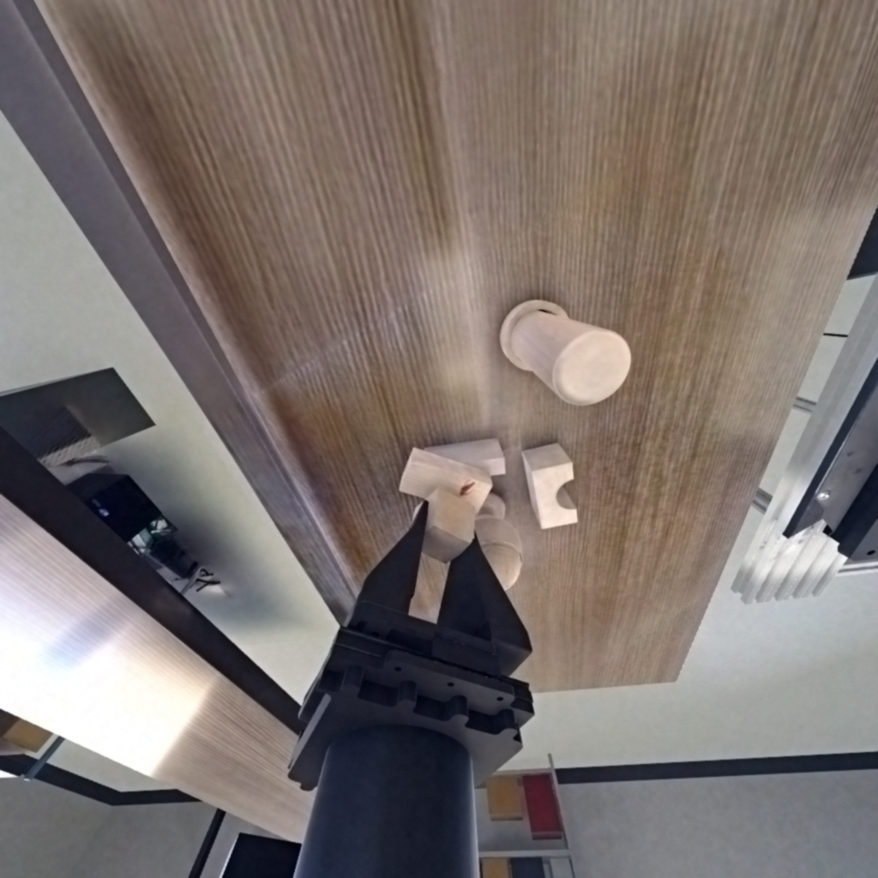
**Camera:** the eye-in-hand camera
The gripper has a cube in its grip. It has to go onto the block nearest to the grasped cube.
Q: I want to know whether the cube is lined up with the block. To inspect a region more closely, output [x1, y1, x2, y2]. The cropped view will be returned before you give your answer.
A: [340, 380, 530, 570]
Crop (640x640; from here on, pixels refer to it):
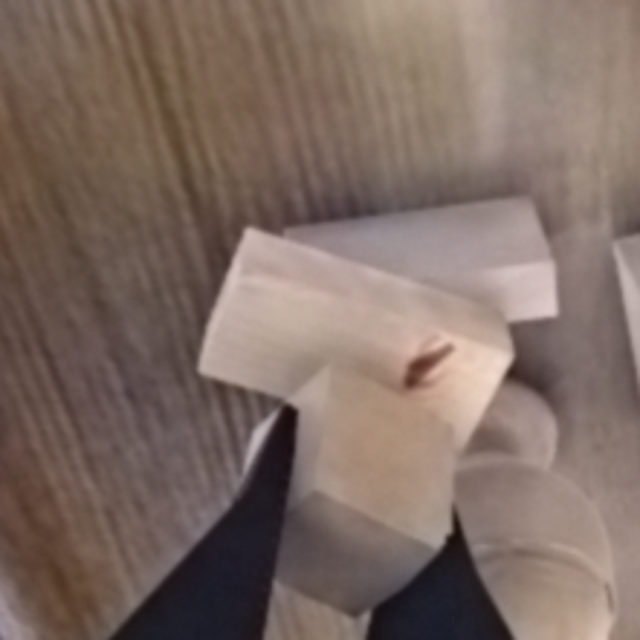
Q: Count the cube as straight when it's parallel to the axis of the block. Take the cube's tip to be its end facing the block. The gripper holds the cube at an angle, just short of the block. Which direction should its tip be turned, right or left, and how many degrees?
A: Left, 7.1 degrees
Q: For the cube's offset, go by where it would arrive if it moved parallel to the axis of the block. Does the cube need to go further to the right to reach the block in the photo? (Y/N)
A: Y
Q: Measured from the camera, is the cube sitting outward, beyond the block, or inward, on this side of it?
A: Outward
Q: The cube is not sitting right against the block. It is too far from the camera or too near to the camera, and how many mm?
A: Too far from the camera, by 9 mm.
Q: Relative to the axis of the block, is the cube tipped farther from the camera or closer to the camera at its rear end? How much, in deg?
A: farther, 6.2°
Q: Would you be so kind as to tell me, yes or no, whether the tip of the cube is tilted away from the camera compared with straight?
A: No
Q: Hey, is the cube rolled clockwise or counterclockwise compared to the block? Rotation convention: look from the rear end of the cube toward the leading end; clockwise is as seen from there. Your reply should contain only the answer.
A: clockwise
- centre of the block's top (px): x=357, y=364
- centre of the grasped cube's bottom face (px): x=351, y=427
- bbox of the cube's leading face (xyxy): [253, 353, 454, 494]
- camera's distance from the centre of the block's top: 20.2 cm
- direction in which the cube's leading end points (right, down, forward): [0.13, -0.57, 0.81]
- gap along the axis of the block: 9 mm
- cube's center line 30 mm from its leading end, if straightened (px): x=353, y=544
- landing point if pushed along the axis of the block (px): x=350, y=400
